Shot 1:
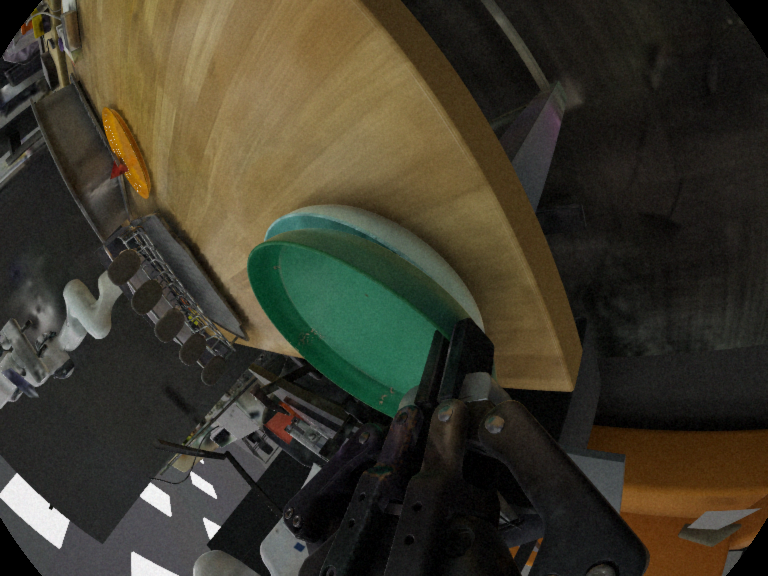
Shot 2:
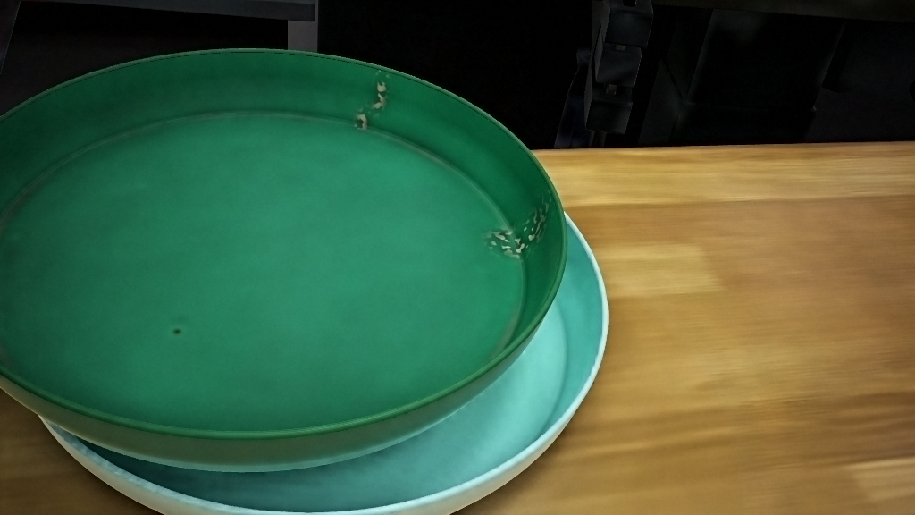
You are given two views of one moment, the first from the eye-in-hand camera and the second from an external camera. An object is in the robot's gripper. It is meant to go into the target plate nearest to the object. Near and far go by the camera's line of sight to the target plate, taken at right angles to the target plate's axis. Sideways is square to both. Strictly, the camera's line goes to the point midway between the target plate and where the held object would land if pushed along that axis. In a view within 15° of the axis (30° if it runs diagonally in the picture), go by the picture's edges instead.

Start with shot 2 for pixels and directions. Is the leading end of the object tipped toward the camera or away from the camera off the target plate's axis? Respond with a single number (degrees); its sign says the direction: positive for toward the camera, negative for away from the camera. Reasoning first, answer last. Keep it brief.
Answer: If it were straight, the object would be seen about 49° from end-on
It's seen about 50° from end-on
Its rear end leans 50 - 49 = 1° away from the camera, so its leading end points toward the camera
=> 1
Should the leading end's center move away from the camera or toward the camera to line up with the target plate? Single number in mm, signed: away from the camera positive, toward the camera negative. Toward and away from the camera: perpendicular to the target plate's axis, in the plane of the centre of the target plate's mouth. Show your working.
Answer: Shot 2: leading end at [263, 258], target plate at [318, 269]
Shot 1: leading end at [374, 332], target plate at [358, 326]
Let g be the gap along the axis, d the offset away from shot 2's camera, and s the offset to the right in shot 2
s ≈ -16.9 mm
In shot 2 it looks 3.0 mm out along the axis: 0.75 g + 0.66 d + 0.02 s = 3.0
In shot 1 it looks 10.9 mm across the axis (right is positive): 0.86 d - 0.51 s = 10.9
Solving: g = 2.1 mm, d = 2.7 mm
=> -2.7
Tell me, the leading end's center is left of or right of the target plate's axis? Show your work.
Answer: Leading end at [263, 258], target plate at [318, 269]
Gap along the axis ≈ 2.2 mm
Pushed straight in, it lands at [263, 263]
Its miss has a component of 54.6 px left
Scale that way ≈ 3.24 px/mm
Offset = 54.6 / 3.24 = 16.9 mm
=> Left
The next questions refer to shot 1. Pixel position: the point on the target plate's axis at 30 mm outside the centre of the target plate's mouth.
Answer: [333, 357]
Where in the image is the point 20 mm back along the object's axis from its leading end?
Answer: [357, 355]
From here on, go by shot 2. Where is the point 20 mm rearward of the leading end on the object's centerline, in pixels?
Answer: [262, 207]
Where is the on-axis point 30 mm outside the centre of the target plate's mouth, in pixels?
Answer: [320, 192]
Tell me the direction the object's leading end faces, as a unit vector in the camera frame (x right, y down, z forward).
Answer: [-0.11, 0.77, 0.63]
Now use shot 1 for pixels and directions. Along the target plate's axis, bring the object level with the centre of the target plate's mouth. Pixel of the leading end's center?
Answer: [376, 329]
